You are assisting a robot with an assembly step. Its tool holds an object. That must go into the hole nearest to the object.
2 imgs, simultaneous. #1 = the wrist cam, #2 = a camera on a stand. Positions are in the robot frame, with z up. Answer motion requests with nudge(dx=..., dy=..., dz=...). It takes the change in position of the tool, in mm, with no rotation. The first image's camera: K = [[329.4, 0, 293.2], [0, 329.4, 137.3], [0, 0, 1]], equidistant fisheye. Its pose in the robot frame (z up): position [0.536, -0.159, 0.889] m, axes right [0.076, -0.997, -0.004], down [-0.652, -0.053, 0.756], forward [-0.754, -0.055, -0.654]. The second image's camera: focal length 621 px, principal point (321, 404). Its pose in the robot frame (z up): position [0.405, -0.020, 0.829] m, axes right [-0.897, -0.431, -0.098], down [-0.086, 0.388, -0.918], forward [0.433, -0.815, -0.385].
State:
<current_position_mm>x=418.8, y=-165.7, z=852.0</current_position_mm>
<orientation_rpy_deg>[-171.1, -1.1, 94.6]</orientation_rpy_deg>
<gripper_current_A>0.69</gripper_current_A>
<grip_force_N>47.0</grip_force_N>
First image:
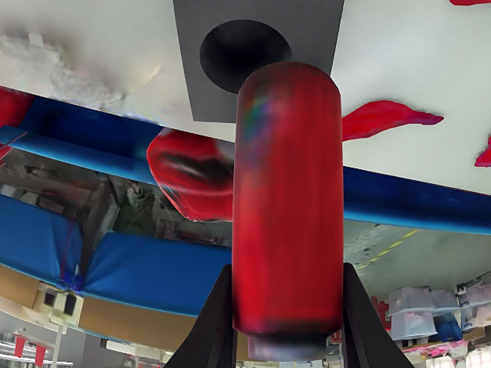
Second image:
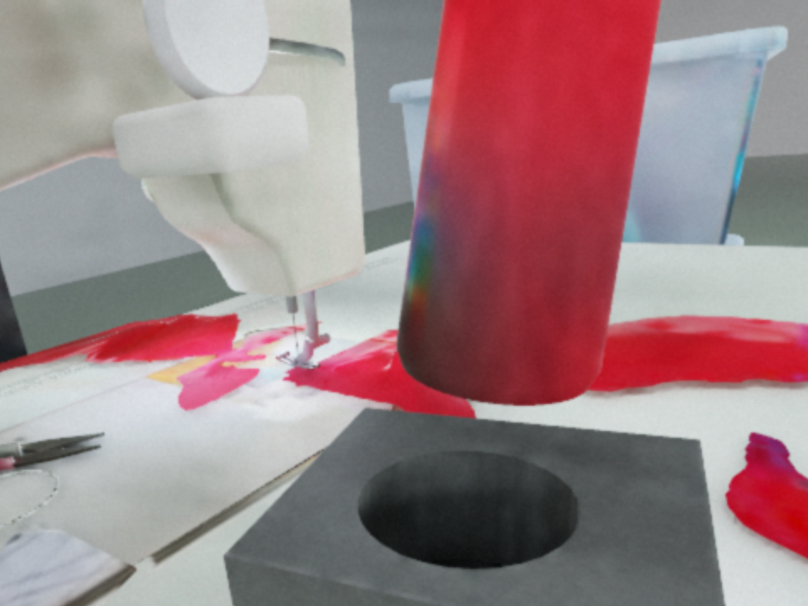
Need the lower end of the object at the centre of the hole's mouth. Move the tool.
nudge(dx=1.5, dy=23.1, dz=-24.2)
